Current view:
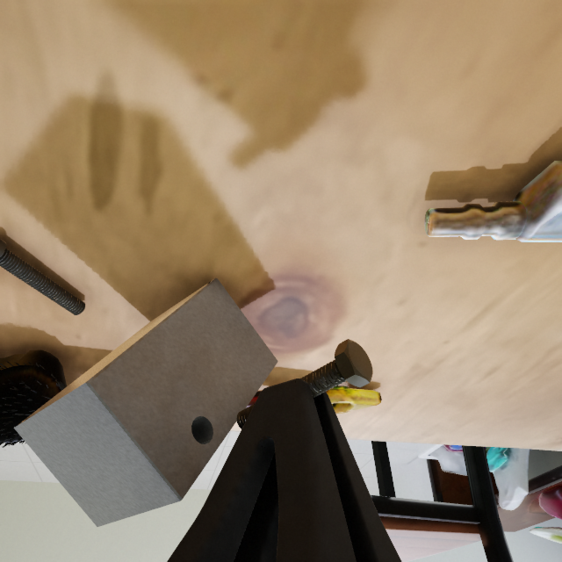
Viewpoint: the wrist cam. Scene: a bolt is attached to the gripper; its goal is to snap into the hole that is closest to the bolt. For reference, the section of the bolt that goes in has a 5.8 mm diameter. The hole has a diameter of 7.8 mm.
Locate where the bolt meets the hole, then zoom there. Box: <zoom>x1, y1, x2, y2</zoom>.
<zoom>150, 370, 260, 480</zoom>
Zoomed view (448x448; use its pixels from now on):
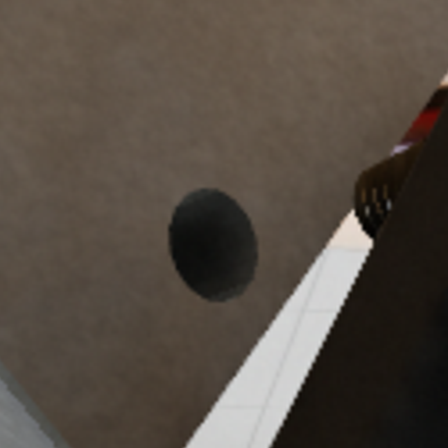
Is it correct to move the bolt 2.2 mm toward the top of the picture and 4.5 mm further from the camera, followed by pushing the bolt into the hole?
Not yet. That move goes the wrong way. Tilt the bolt's rear end 4° toward the bottom of the picture, pivoting on its leading end. Shift the bolt 2.2 mm toward the top of the picture and 4.5 mm nearer to the camera. Then slide it straight in.
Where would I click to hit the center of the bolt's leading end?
(380, 210)
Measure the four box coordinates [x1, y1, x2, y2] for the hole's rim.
[169, 188, 257, 302]
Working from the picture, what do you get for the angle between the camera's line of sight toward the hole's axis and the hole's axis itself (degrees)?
42
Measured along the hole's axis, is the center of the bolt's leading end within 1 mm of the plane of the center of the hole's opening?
No
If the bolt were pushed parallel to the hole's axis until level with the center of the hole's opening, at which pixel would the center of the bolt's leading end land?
(268, 256)
